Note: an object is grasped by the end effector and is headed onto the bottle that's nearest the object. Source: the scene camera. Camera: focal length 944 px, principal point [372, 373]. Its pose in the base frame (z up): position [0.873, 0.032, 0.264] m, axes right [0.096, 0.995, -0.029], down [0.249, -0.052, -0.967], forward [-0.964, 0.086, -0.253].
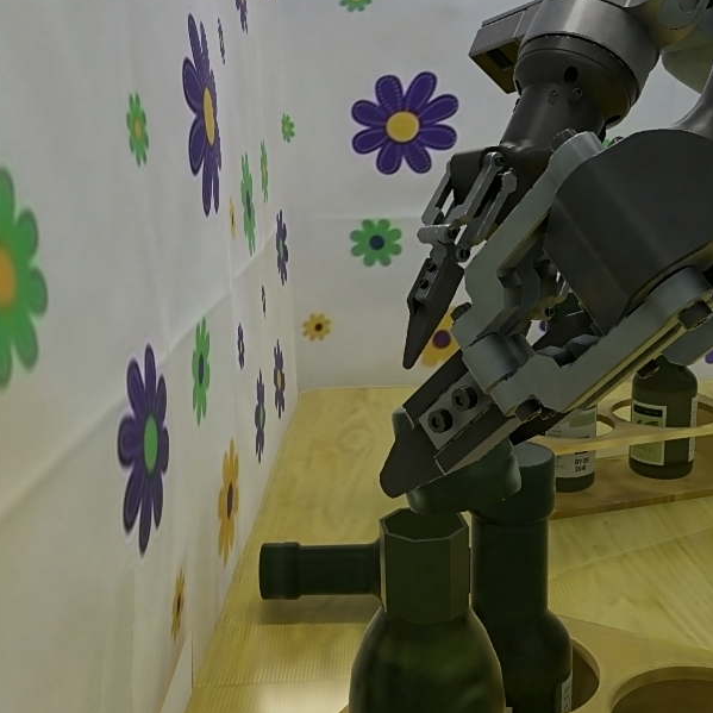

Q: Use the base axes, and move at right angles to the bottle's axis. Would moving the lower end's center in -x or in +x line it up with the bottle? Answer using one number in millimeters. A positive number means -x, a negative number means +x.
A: 11
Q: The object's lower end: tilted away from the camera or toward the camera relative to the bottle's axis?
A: toward
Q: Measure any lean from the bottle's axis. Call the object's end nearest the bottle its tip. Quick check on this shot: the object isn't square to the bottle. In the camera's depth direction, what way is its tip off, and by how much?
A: Toward the camera, 10°
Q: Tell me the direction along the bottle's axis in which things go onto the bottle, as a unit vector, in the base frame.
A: [0.00, 0.00, -1.00]
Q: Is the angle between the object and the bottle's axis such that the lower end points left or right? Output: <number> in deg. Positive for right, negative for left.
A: 12
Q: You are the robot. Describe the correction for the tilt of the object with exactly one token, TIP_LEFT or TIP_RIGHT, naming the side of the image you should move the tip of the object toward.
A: TIP_LEFT
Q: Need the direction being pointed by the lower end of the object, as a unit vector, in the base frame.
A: [0.20, 0.17, -0.96]
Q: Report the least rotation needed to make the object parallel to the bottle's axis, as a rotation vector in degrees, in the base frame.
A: [-10, 12, 0]
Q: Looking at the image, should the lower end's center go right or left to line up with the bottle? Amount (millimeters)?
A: 12 mm left
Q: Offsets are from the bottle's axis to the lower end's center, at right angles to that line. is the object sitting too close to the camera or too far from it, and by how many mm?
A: too close to the camera, 9 mm
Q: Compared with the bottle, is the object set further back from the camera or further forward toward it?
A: Further forward
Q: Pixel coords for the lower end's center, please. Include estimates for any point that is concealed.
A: [466, 500]
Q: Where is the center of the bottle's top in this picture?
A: [423, 523]
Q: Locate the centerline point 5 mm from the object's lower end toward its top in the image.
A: [462, 483]
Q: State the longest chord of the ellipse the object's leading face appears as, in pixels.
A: 113
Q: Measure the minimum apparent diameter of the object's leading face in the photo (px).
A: 24
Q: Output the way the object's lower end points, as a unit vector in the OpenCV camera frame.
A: [0.22, 0.97, 0.06]
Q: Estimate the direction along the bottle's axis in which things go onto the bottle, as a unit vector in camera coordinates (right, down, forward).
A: [0.03, 0.97, 0.25]
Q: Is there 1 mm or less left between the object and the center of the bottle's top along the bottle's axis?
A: no
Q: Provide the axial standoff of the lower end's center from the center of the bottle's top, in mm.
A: 11
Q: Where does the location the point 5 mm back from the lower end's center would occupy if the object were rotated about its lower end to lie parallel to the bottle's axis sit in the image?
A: [466, 483]
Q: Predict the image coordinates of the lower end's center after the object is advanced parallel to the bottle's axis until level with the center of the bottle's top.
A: [466, 536]
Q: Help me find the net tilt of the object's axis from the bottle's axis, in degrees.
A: 15
